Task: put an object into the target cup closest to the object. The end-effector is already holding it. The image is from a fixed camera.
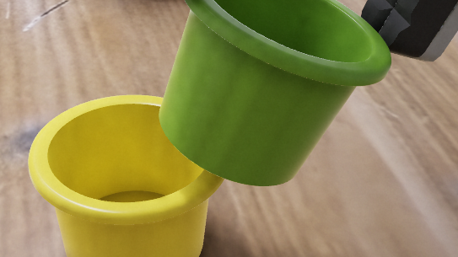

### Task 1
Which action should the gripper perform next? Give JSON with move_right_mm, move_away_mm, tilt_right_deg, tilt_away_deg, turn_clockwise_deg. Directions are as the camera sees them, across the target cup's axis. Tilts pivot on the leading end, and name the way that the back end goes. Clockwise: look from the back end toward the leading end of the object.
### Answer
{"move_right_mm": -26.8, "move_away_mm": 5.4, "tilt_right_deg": -19, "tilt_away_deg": -2, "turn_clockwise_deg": 0}
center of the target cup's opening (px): (129,147)
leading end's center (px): (229,136)
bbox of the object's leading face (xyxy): [158, 93, 299, 187]
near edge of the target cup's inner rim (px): (123,201)
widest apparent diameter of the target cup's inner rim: 162 px
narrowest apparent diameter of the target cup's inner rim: 97 px
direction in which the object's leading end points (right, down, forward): [-0.32, 0.74, 0.59]
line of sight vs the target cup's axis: 53.0°
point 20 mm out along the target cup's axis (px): (125,84)
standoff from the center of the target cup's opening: 7.5 mm
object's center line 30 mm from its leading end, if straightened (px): (237,31)
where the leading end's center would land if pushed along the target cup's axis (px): (228,159)
